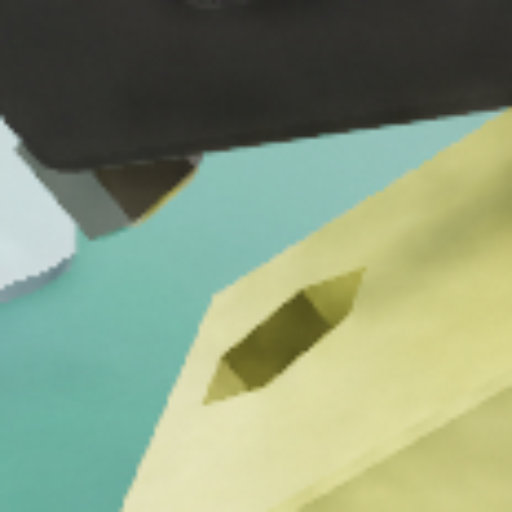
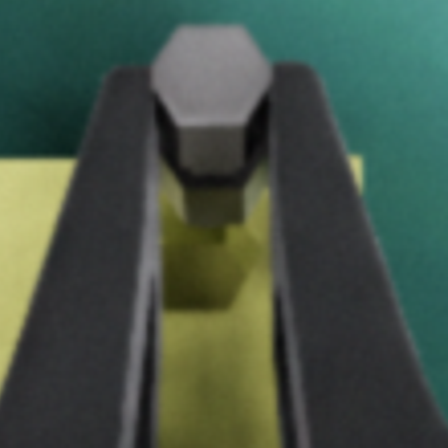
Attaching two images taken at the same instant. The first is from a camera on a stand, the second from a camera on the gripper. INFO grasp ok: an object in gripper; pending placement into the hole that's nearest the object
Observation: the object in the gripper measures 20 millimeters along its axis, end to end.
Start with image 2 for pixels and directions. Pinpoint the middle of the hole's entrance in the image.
(191, 252)

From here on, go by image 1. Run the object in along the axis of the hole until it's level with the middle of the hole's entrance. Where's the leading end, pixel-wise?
(267, 333)

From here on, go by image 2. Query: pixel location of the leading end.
(214, 183)

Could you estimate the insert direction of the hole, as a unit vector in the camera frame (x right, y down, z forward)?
[-0.01, 0.46, 0.89]

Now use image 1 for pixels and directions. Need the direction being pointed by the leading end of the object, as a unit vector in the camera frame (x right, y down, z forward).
[0.61, 0.75, 0.25]

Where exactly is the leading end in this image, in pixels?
(156, 195)

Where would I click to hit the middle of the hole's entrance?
(283, 336)

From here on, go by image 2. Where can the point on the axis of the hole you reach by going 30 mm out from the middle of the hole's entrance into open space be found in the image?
(185, 101)

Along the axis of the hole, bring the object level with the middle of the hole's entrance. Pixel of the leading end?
(215, 234)

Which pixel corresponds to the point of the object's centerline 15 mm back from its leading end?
(211, 101)

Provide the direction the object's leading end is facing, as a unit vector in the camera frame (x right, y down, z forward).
[0.00, 0.46, 0.89]

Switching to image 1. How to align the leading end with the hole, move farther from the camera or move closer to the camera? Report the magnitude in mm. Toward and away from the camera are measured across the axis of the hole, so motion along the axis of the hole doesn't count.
3 mm closer

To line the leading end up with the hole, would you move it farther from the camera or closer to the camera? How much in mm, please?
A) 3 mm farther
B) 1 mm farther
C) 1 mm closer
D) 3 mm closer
D

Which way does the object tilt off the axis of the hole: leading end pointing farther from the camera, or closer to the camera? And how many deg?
0°

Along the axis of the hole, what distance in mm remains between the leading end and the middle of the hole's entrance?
11 mm
